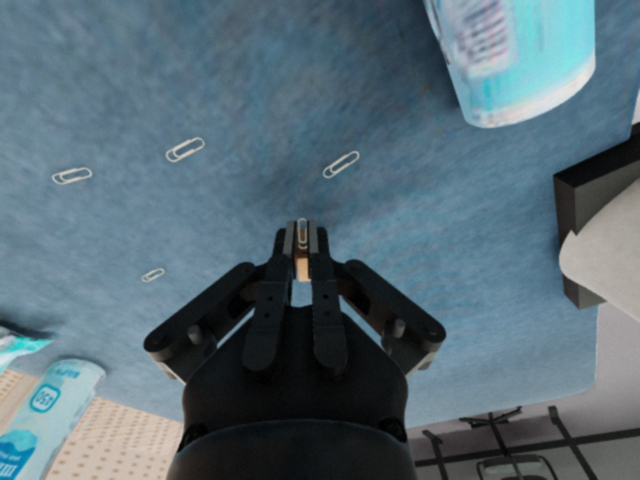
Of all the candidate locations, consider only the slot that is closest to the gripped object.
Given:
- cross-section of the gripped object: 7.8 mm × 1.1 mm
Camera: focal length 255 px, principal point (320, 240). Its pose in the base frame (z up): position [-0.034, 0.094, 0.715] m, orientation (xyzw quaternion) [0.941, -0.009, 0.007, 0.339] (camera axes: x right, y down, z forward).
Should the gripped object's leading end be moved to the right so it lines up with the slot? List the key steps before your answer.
Leading end at (303, 248), slot at (307, 252)
Gap along the axis ≈ 0.2 mm
Pushed straight in, it lands at (303, 248)
Its miss has a component of 3.9 px to the left
Scale that way ≈ 1.32 px/mm
Offset = 3.9 / 1.32 = 3.0 mm
Answer: Yes
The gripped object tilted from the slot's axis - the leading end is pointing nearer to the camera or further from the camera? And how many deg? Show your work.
If it were straight, the gripped object would be seen about 49° from end-on
It's seen about 47° from end-on
Its rear end leans 49 - 47 = 2° nearer to the camera, so its leading end points further from the camera
Answer: 2° further
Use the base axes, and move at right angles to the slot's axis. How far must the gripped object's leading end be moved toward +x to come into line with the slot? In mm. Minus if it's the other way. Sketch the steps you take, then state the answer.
Move to the right ≈ 3.0 mm, along [1.00, 0.00, -0.07]
Move further from the camera ≈ -4.6 mm, along [-0.07, 0.00, -1.00]
x: 3.0 × 1.0 + -4.6 × -0.07 = 3.3 mm
Answer: 3.3
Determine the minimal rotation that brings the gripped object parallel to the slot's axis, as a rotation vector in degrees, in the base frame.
[-2, 0, 1]
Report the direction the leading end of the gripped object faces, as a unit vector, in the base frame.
[-0.01, -1.00, -0.03]
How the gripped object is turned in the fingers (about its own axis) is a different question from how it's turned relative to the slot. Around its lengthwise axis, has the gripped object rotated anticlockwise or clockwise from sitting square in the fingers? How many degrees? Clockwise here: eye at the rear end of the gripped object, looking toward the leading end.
Unclear from this view: probably between 22° clockwise and 11° anticlockwise. I'd look again from closer, or from another side.
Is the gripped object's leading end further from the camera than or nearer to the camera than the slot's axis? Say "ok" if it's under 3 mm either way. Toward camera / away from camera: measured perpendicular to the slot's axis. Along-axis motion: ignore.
Further
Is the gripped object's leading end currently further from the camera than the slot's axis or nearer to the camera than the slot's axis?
Further
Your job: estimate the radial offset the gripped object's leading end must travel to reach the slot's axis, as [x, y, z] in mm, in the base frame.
[3.3, 0.0, 4.4]
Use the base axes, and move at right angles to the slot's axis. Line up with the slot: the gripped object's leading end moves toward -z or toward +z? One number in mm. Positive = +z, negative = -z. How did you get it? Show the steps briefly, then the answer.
Move to the right ≈ 3.0 mm, along [1.00, 0.00, -0.07]
Move further from the camera ≈ -4.6 mm, along [-0.07, 0.00, -1.00]
z: 3.0 × -0.07 + -4.6 × -1.0 = 4.4 mm
Answer: 4.4
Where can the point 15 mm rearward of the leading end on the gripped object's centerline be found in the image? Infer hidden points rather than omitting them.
(302, 233)
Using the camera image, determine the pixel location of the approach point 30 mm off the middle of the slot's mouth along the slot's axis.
(305, 219)
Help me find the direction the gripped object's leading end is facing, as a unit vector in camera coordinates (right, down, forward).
[0.00, 0.75, 0.66]
